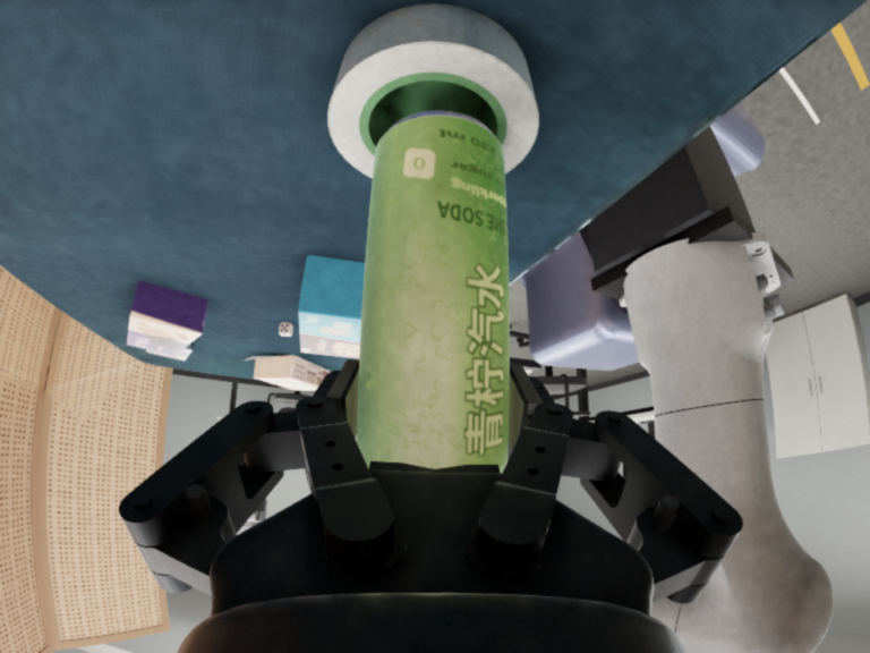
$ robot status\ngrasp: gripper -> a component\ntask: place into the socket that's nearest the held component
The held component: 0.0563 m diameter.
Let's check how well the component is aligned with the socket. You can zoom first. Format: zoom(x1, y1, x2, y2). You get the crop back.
zoom(120, 0, 660, 540)
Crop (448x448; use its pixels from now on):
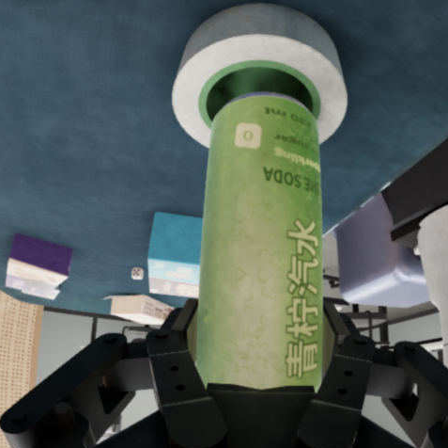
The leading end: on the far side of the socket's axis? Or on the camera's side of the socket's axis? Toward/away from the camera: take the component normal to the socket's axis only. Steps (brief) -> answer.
Leading end at (265, 119), socket at (259, 108)
Gap along the axis ≈ 5.2 mm
Pushed straight in, it lands at (265, 113)
Its miss has a component of 4.5 px away from the camera
Scale that way ≈ 1.28 px/mm
Offset = 4.5 / 1.28 = 3.5 mm
Final answer: Far side
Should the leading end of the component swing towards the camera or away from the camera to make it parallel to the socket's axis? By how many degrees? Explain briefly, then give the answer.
If it were straight, the component would be seen about 45° from end-on
It's seen about 54° from end-on
Its tail end leans 54 - 45 = 9° away from the camera, so its leading end points towards the camera
Final answer: 9° away
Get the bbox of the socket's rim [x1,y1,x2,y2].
[206, 67, 312, 142]
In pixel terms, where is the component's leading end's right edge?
(311, 122)
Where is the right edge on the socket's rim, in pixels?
(312, 111)
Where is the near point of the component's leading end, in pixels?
(266, 90)
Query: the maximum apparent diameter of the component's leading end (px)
93
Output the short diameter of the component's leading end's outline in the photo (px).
53
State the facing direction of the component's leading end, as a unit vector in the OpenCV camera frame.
[0.02, -0.99, 0.16]
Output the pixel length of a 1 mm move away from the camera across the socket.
1.3
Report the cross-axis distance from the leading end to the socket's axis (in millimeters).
4.8
